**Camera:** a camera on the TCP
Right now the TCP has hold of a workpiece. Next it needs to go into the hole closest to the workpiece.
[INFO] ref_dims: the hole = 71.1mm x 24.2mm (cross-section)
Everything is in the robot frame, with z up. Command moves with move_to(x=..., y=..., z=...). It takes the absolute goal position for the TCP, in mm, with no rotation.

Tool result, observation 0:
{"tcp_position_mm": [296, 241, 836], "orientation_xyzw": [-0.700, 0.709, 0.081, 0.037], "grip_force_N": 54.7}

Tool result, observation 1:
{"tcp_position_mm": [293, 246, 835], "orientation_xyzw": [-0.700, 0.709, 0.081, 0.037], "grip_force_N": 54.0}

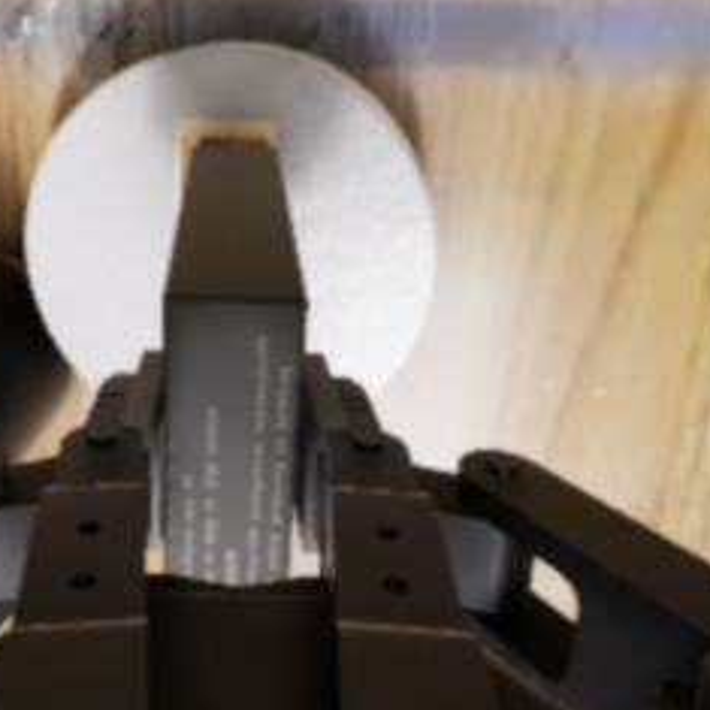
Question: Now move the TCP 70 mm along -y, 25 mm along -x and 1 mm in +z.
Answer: move_to(x=268, y=176, z=836)
